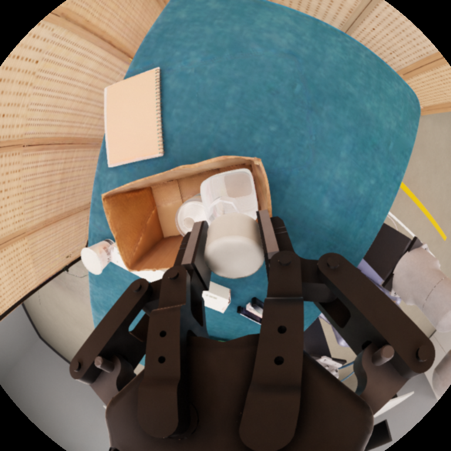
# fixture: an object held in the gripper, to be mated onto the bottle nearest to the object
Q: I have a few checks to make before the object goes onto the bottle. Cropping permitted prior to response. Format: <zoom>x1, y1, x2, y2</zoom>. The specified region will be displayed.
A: <zoom>190, 170, 290, 270</zoom>
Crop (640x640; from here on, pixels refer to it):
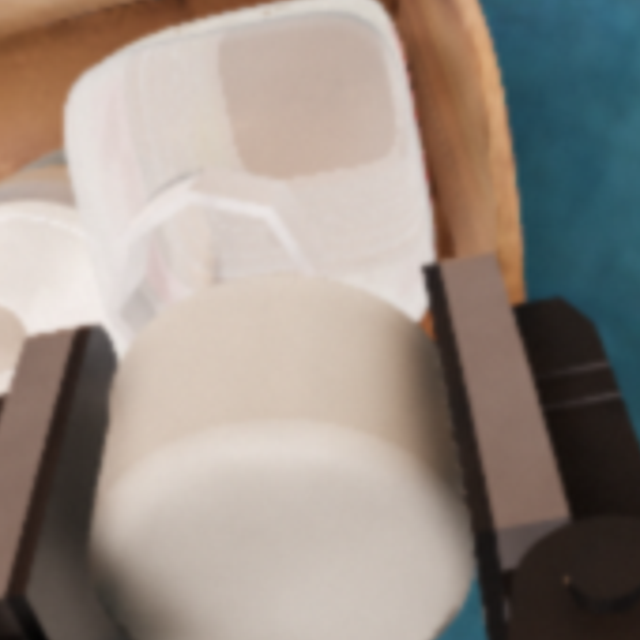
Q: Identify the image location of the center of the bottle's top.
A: [210, 297]
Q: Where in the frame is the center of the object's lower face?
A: [283, 418]
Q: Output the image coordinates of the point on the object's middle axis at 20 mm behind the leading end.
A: [281, 576]
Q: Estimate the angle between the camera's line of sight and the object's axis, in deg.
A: 40 degrees
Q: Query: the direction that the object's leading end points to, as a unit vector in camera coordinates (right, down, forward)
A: [0.04, -0.60, 0.80]
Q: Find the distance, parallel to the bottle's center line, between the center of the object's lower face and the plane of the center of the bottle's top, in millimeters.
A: 35.2 mm
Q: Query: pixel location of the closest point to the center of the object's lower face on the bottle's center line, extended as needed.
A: [159, 401]
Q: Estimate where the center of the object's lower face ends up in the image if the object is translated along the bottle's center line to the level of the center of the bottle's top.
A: [307, 309]
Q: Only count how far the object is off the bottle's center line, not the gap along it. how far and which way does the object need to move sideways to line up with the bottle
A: 11.4 mm left
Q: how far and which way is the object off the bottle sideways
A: 11.4 mm right
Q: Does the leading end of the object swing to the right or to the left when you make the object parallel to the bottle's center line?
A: right
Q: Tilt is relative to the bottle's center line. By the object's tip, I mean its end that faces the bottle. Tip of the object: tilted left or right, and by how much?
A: Left by 10°
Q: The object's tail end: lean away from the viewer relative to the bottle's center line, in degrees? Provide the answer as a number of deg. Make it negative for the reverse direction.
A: 16
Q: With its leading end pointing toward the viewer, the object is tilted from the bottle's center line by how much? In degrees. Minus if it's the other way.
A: 16
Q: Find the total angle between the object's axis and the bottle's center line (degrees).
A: 19 degrees
